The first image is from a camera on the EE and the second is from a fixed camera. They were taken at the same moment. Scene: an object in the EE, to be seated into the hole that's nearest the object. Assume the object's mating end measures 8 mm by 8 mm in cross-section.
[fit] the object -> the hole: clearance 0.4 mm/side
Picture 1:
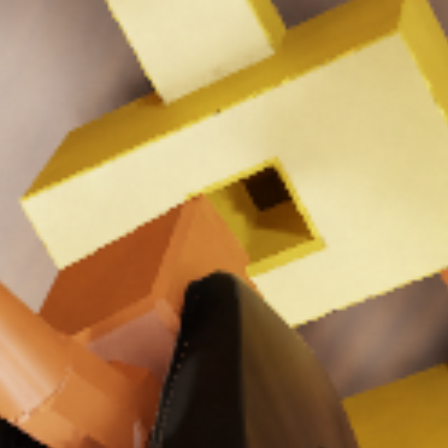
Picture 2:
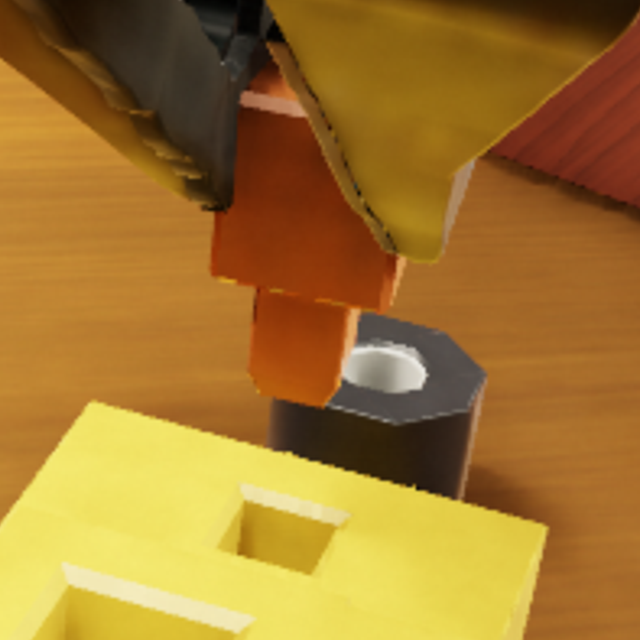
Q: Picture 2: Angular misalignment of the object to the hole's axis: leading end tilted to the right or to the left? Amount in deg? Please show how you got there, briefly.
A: Leading end at (297, 385)
20 mm back along its center line: (324, 181)
If it were straight, that would be at (327, 175)
The difference has a component of 2.3 px to the left
At about 12.33 px/mm, that's 2.3 / 12.33 = 0.2 mm
Its tail end leans asin(0.2 / 20) = 1° that way, so its leading end points to the right
Answer: 1° right

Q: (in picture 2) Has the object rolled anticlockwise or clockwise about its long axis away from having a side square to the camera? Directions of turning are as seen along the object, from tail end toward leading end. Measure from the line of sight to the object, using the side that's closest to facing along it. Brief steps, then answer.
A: Across its leading end, its midline runs from (258, 377) to (335, 393)
Square to the camera, that would run from (258, 380) to (336, 390)
So it's rolled about 7° clockwise
Answer: Clockwise

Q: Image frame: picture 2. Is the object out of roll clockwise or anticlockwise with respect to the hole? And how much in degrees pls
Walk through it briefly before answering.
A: Across its leading end, its midline runs from (258, 377) to (335, 393)
Matched to the hole, that would run from (259, 375) to (334, 395)
So it's rolled about 5° anticlockwise
Answer: 5° anticlockwise

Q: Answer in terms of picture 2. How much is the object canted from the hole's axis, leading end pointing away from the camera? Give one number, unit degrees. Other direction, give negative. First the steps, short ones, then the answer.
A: Leading end at (297, 385)
20 mm back along its center line: (324, 181)
If it were straight, that would be at (327, 175)
The difference has a component of 5.5 px nearer to the camera
At about 5.6 px/mm, that's 5.5 / 5.6 = 1.0 mm
Its tail end leans asin(1.0 / 20) = 3° that way, so its leading end points further from the camera
Answer: +3

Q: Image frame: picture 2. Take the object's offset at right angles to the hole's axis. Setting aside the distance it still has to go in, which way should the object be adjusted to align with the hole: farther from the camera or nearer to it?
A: Nearer

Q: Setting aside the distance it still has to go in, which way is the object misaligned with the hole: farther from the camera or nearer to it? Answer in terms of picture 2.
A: Farther
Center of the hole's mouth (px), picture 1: (254, 221)
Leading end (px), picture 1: (196, 229)
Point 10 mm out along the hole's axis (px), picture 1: (238, 266)
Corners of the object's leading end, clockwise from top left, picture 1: (147, 217), (206, 184), (247, 242), (187, 273)
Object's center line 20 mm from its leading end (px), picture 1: (157, 344)
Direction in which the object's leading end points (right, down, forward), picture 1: [0.24, -0.35, 0.90]
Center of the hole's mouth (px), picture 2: (278, 529)
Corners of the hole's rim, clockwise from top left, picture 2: (242, 487), (345, 515), (315, 573), (208, 543)
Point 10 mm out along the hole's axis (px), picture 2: (292, 433)
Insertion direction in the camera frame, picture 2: [-0.13, 0.77, 0.62]
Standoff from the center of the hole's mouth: 11.4 mm
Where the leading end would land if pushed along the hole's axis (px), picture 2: (281, 493)
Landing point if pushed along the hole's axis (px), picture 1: (217, 181)
